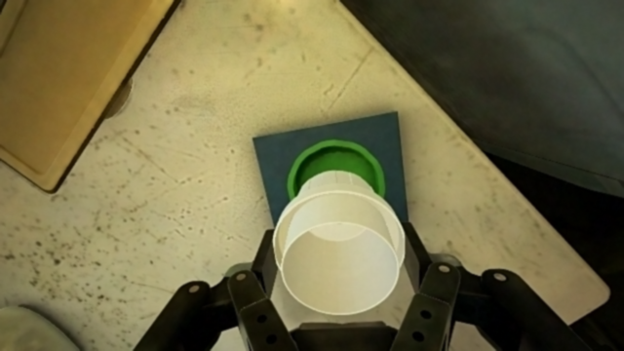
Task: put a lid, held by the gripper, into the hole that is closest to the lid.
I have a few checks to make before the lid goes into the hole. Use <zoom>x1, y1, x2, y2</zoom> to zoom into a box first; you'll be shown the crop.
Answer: <zoom>240, 70, 460, 290</zoom>
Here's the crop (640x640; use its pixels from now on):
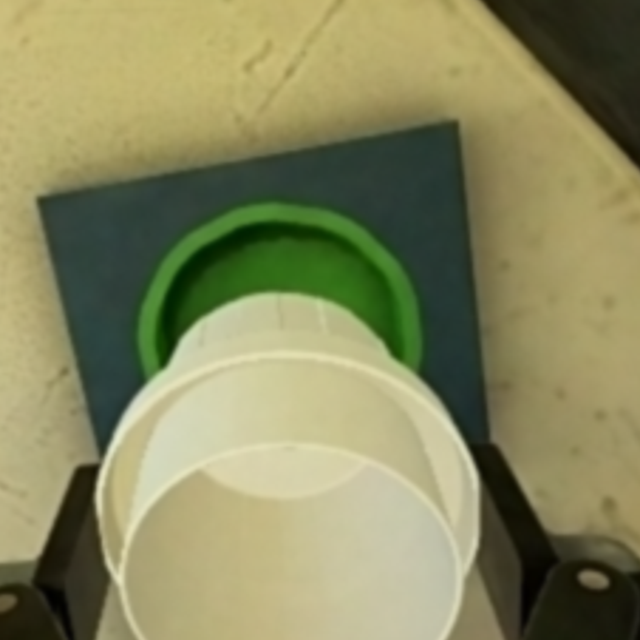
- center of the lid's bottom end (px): (279, 400)
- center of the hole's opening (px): (278, 344)
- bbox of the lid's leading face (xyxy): [161, 290, 397, 498]
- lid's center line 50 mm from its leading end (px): (285, 533)
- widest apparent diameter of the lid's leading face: 237 px
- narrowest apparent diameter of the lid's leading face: 206 px
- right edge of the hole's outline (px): (405, 340)
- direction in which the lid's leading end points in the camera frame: [0.06, -0.38, 0.92]
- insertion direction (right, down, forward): [0.07, -0.28, 0.96]
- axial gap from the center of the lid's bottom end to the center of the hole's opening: 4.9 mm
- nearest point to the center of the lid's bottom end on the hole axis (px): (278, 351)
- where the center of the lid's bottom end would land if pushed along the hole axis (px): (278, 392)

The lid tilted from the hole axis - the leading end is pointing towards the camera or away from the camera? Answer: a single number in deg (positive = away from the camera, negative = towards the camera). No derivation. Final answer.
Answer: -6.5

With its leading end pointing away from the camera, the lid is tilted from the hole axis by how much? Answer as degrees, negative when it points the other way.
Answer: -6.5

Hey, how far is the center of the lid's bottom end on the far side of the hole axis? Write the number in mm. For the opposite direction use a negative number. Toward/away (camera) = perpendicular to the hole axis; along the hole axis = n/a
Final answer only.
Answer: 12.7
